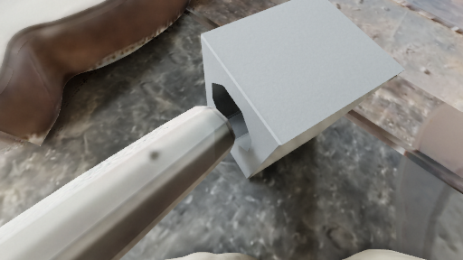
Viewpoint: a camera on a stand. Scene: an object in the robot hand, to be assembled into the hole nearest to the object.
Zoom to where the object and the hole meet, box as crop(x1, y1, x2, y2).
crop(110, 10, 340, 240)
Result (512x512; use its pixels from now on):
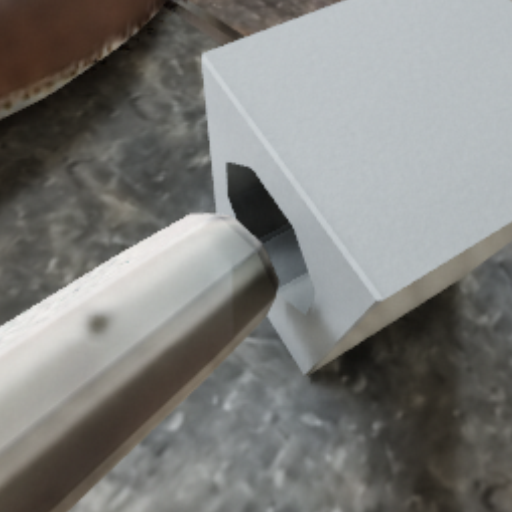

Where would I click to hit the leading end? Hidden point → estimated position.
(242, 255)

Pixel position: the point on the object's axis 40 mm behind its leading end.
(44, 408)

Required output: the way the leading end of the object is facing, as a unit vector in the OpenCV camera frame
[0.67, -0.56, 0.49]

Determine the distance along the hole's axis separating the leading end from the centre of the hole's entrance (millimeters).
5.2 mm

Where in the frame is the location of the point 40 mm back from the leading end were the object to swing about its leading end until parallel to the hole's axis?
(31, 366)

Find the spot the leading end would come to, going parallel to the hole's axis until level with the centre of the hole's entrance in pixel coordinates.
(265, 243)

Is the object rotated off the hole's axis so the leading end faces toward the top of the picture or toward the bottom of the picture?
Up

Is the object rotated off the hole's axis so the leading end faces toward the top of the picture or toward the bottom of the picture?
Up

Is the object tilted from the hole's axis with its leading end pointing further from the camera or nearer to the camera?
Further

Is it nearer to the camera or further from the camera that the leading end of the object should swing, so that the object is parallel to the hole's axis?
Nearer

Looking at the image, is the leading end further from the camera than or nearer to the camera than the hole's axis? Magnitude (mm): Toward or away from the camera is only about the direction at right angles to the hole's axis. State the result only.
Further, 1.8 mm
